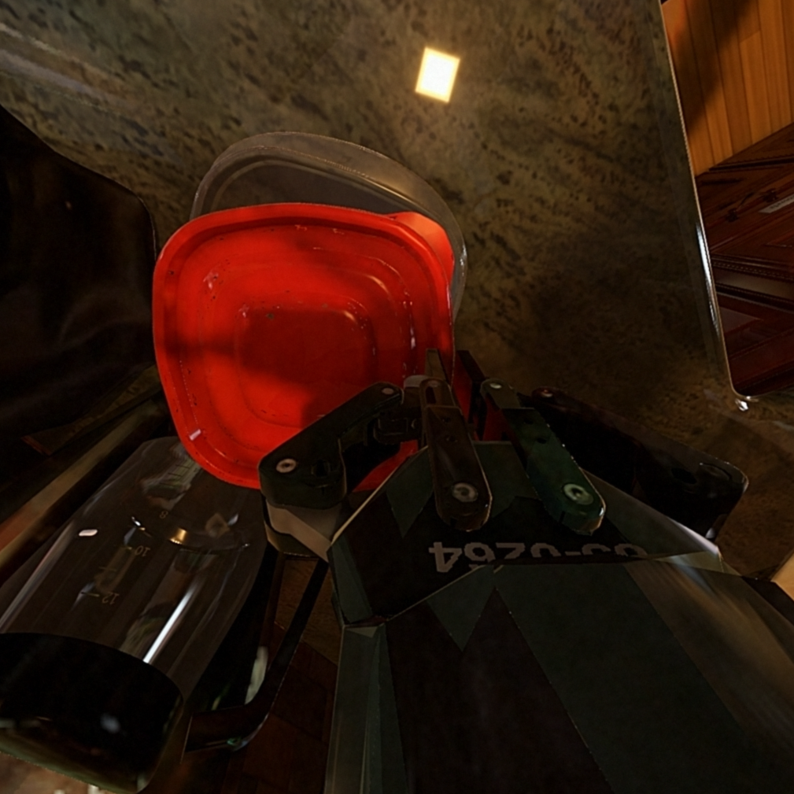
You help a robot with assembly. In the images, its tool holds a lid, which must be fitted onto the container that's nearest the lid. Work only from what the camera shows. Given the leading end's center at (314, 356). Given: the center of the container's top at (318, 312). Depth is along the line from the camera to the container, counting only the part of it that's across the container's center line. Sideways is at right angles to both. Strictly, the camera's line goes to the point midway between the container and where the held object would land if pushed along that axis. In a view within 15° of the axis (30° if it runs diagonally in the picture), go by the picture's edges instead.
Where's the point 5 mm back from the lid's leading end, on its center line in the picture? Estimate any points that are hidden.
(312, 358)
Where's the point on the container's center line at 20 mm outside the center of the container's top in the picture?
(310, 324)
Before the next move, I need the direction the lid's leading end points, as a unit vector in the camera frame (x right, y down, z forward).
[0.00, -0.24, 0.97]
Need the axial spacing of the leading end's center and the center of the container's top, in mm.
18.4 mm
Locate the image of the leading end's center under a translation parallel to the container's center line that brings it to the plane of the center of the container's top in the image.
(321, 343)
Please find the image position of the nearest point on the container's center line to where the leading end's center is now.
(311, 323)
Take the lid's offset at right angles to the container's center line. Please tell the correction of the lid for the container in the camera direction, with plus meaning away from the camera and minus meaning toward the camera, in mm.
-16.3 mm
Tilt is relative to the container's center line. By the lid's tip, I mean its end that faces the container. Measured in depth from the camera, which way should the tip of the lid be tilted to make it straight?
Toward the camera
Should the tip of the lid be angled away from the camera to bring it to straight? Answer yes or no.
no
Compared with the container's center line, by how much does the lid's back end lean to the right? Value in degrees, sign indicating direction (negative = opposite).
-6
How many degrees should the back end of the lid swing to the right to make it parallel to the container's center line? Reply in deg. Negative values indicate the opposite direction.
6
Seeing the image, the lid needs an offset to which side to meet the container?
The left
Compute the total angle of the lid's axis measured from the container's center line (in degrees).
10°
